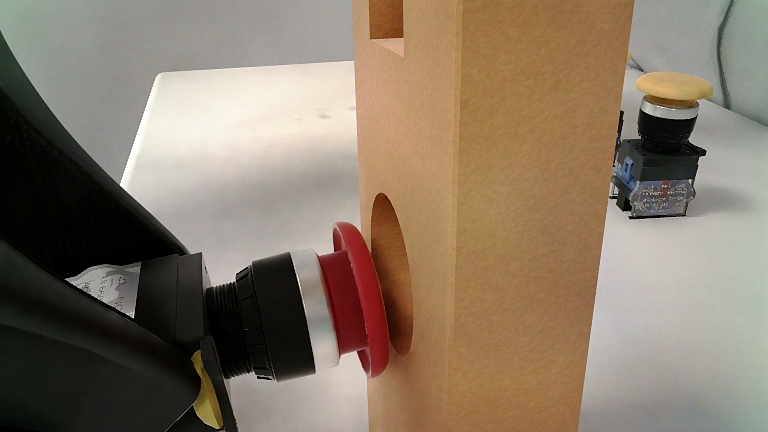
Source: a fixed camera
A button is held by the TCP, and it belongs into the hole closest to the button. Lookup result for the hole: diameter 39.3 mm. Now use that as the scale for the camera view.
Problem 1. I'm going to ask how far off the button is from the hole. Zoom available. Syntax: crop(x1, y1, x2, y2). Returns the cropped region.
crop(70, 12, 490, 432)
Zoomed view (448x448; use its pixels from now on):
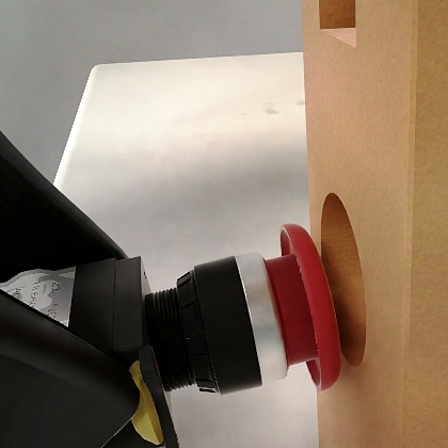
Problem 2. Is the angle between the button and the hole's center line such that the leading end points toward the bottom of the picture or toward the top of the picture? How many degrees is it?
5° up
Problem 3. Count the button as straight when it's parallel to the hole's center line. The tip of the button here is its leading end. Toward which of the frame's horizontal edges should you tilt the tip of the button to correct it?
Toward the bottom edge
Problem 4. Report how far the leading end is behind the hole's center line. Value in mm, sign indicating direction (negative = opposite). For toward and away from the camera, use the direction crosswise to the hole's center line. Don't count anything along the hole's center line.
3.0
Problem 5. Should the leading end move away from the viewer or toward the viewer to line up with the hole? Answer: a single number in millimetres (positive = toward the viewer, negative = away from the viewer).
3.0
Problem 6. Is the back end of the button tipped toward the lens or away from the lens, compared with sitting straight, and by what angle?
Away from the lens, 2°
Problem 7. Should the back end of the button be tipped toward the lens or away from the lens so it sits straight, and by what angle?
Toward the lens, 2°
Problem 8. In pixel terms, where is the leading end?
(324, 300)
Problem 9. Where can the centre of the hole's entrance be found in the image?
(340, 279)
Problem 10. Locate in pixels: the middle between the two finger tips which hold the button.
(106, 345)
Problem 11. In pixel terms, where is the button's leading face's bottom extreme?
(341, 376)
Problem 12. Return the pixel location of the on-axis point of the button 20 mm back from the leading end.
(237, 321)
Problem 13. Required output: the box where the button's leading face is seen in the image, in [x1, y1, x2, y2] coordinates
[304, 225, 346, 376]
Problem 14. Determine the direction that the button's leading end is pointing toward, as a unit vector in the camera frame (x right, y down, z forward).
[0.96, -0.21, 0.19]
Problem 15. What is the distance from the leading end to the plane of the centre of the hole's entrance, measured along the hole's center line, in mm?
3.9
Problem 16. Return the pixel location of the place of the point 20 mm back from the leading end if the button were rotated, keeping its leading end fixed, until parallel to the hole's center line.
(236, 313)
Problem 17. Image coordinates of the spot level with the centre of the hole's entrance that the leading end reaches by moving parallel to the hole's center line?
(340, 298)
